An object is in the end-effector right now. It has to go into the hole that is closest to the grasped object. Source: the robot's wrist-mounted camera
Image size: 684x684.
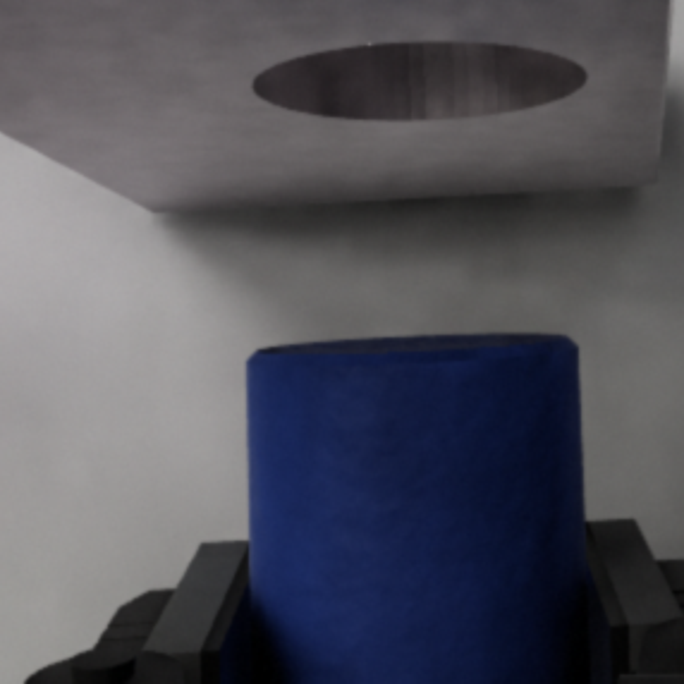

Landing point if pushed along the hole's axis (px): (406, 91)

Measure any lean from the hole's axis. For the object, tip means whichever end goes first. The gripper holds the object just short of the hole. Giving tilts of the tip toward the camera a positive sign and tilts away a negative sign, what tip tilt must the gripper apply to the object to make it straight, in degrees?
-7°

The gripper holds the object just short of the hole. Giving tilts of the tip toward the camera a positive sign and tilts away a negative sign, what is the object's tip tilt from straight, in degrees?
+7°

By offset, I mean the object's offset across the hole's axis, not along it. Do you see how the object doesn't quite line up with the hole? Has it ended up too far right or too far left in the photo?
It's ended up too far left.

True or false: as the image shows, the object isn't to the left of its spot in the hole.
False

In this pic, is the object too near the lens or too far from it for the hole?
Too far
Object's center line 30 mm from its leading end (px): (422, 652)

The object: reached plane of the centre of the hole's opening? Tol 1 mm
No
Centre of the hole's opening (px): (421, 85)
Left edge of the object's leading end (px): (246, 350)
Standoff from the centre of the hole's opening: 25.7 mm
